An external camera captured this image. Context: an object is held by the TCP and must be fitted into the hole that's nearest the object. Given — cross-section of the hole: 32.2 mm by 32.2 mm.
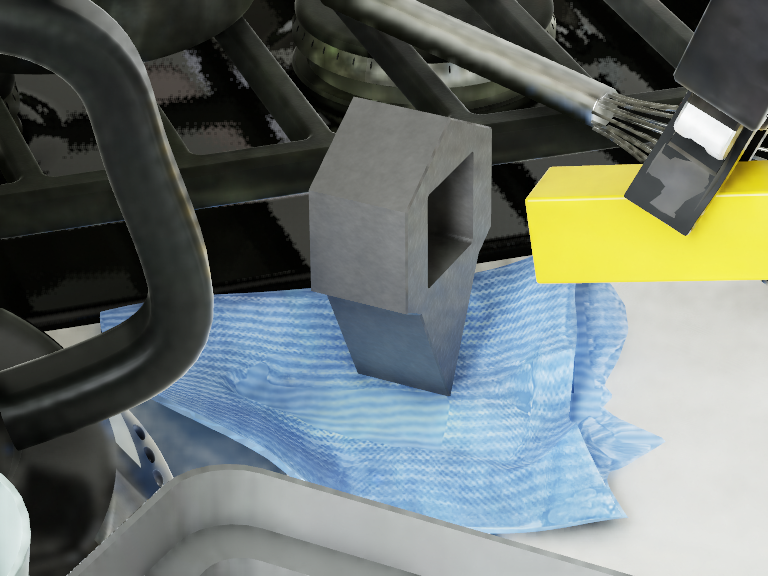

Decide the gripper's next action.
Tilt the object's back end 14° down in the image and 2° closer to the camera, pivoting on its leading end. Turn it 5° counterclockwise, as seen from its back end. Shift the object 4.6 mm down in the image and 20.9 mm farther from the camera. Then push it straight in.
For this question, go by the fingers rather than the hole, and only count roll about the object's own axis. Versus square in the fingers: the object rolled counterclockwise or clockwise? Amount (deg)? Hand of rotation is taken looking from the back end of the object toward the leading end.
8° counterclockwise
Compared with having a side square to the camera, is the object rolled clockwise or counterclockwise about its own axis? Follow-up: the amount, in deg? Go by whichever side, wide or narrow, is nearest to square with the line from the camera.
21° counterclockwise
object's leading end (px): (542, 225)
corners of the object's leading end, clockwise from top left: (548, 165), (560, 250), (535, 285), (523, 198)
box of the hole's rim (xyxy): [427, 150, 473, 289]
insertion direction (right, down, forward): [-0.90, -0.22, 0.39]
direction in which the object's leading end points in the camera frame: [-0.94, 0.02, 0.35]
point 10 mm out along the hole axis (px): (480, 226)
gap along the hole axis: 36.9 mm
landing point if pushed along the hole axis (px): (428, 198)
